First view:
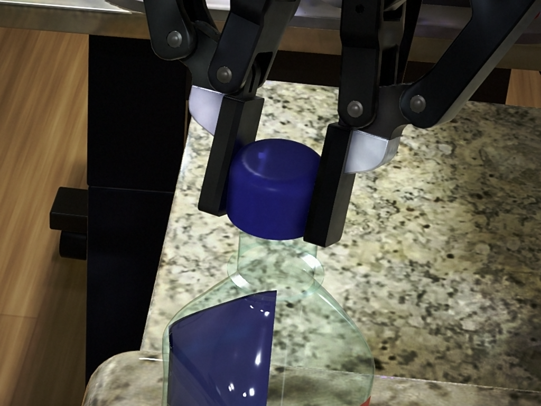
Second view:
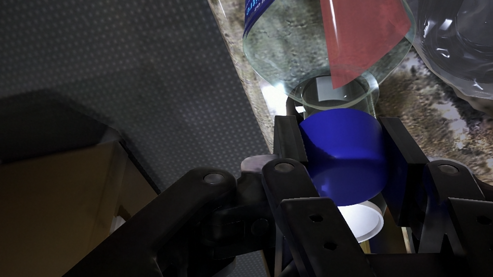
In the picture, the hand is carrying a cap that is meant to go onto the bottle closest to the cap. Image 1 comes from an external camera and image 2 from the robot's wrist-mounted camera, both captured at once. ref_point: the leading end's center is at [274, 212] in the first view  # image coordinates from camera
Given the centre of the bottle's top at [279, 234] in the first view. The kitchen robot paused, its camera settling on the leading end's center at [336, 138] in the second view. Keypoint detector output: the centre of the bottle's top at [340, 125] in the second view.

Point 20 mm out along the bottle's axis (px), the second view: [347, 170]
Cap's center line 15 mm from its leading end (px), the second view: [341, 173]
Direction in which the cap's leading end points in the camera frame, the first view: [-0.08, 0.82, 0.57]
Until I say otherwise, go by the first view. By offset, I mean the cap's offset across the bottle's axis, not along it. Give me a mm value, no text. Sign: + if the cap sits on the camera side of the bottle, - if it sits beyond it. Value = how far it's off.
-2
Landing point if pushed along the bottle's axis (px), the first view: [273, 230]
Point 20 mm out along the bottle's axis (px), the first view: [283, 182]
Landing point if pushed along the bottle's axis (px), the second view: [334, 122]
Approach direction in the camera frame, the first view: [-0.07, 0.83, 0.56]
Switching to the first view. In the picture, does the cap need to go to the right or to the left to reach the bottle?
It needs to go to the right.
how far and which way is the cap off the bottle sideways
2 mm left
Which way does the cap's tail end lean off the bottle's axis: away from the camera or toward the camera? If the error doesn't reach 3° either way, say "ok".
ok
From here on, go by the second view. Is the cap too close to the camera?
Yes.
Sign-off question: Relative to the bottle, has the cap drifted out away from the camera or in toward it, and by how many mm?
In toward the camera, 2 mm
